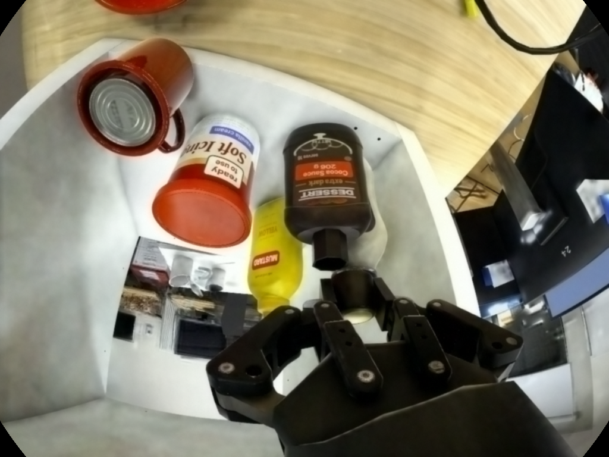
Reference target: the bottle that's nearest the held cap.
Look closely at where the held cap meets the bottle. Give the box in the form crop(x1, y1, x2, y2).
crop(280, 240, 410, 370)
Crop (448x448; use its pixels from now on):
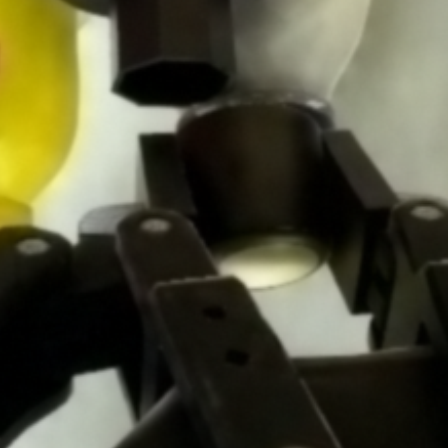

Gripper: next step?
Tilt the held cap's back end 13° further from the camera, pivoting on its leading end. Move the held cap 13.5 mm to the left and 3.6 mm nearer to the camera. Then guide it straight on.

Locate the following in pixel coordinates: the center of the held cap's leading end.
(244, 148)

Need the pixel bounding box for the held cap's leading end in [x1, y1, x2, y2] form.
[165, 101, 321, 187]

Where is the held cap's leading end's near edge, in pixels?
(243, 102)

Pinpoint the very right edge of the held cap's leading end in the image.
(321, 139)

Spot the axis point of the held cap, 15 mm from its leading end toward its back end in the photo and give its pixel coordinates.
(252, 212)

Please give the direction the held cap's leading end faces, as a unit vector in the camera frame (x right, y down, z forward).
[0.00, -0.70, 0.72]

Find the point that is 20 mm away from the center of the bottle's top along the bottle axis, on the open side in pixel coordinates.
(177, 175)

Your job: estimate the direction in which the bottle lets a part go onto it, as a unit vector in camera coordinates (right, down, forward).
[0.00, -0.84, 0.54]

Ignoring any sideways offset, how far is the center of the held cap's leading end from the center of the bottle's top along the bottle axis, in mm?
13.9 mm

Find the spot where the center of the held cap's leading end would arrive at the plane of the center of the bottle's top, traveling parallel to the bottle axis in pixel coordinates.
(238, 86)
